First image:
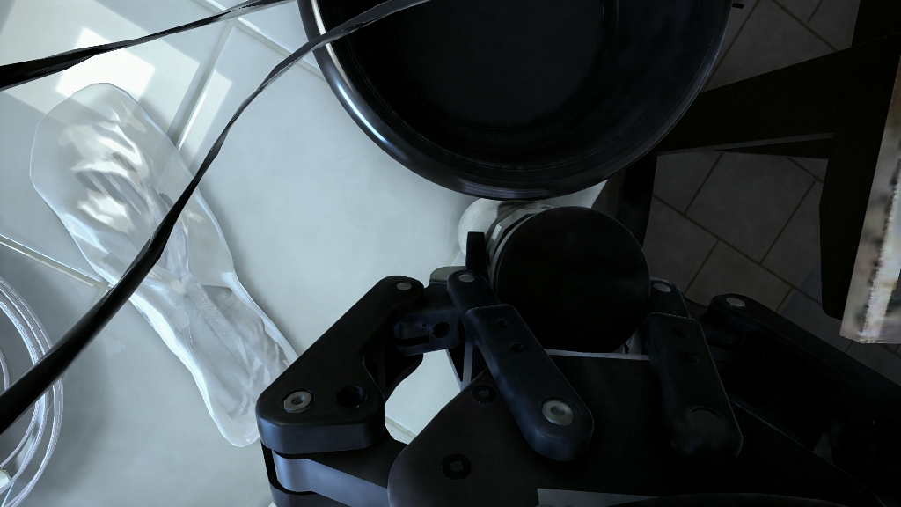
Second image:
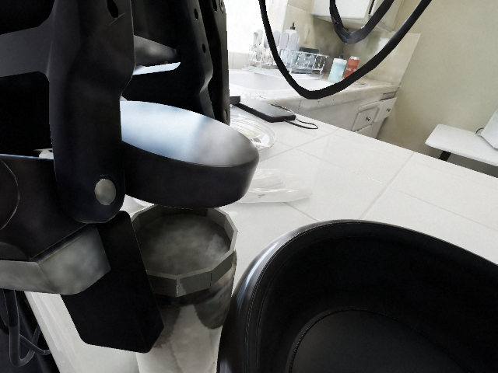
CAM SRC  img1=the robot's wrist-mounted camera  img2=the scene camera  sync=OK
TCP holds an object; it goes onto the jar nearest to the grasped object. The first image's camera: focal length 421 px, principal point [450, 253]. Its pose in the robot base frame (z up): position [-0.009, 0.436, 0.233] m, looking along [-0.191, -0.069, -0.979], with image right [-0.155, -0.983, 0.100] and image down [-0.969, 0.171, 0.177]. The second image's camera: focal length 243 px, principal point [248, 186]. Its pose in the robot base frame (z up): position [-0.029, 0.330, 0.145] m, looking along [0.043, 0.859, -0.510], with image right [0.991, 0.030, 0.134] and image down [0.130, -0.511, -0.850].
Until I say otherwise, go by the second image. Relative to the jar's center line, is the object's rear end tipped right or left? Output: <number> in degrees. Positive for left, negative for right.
-11
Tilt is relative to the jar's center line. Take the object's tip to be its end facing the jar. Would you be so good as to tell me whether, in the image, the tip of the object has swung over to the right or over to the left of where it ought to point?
It has swung 11° over to the left.
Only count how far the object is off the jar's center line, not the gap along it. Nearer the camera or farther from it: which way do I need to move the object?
Nearer the camera.
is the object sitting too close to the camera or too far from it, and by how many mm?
too far from the camera, 2.0 mm
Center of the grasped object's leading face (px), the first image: [562, 282]
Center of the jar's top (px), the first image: [541, 260]
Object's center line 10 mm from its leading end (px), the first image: [571, 285]
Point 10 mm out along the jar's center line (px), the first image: [550, 266]
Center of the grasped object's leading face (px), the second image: [176, 164]
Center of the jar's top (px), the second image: [181, 231]
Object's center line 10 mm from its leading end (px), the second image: [183, 132]
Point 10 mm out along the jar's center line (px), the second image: [181, 207]
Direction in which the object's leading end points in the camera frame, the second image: [-0.31, 0.84, 0.44]
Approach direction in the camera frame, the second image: [-0.13, 0.85, 0.51]
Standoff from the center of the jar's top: 24.6 mm
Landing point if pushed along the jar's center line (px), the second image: [178, 227]
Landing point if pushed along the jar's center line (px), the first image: [537, 265]
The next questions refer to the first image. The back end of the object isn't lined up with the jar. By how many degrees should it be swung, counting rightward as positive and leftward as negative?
+5°
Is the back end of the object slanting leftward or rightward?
It slants leftward.
